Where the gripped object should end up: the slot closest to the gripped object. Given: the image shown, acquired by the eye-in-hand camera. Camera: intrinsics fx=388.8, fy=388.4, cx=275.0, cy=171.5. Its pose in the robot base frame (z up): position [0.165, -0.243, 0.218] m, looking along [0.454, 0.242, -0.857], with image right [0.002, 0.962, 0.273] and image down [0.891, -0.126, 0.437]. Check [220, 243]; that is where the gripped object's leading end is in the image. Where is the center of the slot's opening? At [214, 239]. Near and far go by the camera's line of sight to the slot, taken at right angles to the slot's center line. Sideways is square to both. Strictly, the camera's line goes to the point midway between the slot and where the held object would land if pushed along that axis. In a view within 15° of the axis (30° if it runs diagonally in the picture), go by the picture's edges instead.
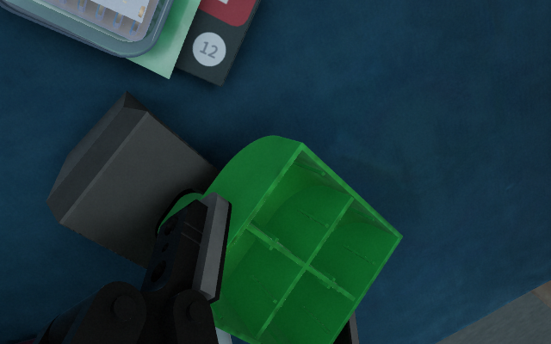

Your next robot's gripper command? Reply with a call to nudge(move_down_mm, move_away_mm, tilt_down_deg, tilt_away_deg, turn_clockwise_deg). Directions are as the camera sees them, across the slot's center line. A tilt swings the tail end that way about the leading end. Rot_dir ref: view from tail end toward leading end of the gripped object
nudge(0.1, 0.0, -7, 7, 2)
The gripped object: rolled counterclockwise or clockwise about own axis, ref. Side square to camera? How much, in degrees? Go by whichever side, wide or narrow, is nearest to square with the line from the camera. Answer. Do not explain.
Counterclockwise, 12.6°
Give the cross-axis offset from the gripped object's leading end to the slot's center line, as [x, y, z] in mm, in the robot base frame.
[0.1, 0.0, 0.0]
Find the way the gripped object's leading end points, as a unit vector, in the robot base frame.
[0.21, -0.21, -0.96]
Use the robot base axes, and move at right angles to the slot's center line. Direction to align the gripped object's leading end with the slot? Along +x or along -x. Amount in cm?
+x, 0.01 cm
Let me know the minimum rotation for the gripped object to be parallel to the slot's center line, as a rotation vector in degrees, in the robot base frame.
[-9, 0, -2]
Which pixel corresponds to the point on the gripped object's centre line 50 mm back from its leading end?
[268, 294]
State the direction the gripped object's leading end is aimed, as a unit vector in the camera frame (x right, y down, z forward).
[-0.46, -0.21, 0.86]
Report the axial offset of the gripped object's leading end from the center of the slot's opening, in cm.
0.52 cm
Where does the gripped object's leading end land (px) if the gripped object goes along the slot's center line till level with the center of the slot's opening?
[214, 239]
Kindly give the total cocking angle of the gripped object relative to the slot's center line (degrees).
9.3°
